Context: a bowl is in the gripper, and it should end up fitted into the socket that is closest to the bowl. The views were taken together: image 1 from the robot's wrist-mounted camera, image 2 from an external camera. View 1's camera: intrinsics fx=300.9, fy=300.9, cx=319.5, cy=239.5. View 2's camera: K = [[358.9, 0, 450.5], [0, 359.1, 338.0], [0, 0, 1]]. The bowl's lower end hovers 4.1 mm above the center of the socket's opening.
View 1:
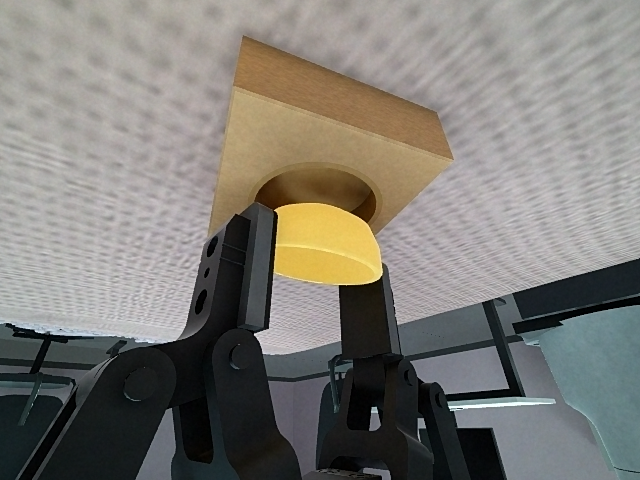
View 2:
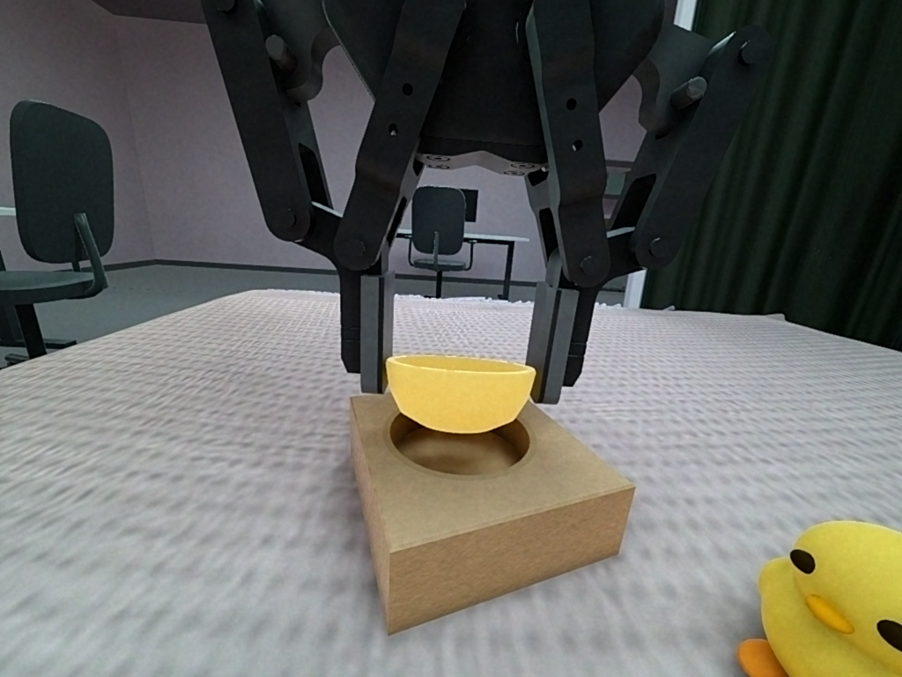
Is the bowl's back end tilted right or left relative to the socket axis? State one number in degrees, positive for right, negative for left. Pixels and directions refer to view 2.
-1

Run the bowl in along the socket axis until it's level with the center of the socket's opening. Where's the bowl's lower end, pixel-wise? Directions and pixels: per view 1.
(320, 210)

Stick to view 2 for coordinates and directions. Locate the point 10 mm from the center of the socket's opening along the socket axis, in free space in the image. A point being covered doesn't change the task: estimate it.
(461, 403)

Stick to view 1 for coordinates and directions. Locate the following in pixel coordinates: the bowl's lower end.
(321, 219)

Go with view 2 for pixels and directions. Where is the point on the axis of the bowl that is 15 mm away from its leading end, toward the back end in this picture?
(459, 377)

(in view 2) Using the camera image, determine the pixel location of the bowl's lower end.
(456, 421)

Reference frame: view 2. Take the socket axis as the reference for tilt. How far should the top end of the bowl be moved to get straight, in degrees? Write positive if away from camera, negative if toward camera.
-15°

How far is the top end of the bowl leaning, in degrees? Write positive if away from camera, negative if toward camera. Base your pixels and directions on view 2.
+15°

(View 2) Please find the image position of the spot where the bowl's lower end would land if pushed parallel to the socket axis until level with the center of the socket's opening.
(455, 432)

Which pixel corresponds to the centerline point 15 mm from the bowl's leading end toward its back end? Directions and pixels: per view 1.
(315, 255)

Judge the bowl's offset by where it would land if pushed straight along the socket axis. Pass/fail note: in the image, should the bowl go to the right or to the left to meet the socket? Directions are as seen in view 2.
To the right

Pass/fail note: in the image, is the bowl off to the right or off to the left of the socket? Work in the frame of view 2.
Off to the left

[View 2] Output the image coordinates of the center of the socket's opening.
(459, 429)

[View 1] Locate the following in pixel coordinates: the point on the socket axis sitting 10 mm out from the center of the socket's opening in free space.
(315, 232)

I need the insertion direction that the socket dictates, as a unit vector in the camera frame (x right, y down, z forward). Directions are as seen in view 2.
[-0.07, 0.95, 0.29]

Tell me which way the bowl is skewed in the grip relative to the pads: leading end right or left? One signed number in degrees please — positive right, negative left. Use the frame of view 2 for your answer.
0

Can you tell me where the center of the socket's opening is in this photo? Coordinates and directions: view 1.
(315, 210)

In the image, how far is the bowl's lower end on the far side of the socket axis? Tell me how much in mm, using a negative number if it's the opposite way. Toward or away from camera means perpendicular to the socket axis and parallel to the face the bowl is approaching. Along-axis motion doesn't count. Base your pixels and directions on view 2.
-1.8

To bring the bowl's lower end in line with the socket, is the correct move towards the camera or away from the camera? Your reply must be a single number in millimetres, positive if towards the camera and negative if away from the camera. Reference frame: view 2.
-1.8

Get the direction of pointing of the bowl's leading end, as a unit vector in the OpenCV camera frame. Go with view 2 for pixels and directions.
[-0.07, 1.00, 0.04]
